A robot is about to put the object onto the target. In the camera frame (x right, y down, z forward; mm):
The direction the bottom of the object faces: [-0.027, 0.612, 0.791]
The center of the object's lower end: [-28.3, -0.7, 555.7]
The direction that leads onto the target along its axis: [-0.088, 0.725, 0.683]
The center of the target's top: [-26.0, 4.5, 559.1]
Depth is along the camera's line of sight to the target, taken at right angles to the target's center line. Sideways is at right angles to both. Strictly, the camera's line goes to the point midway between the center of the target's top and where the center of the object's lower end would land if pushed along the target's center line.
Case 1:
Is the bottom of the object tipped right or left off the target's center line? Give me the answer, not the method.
right
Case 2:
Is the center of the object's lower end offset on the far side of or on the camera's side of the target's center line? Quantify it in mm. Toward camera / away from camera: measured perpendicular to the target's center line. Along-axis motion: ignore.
far side, 1.1 mm
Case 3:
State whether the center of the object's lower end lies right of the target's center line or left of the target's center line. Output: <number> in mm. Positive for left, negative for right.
2.8
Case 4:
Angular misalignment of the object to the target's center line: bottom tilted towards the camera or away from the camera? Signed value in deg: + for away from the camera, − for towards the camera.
9
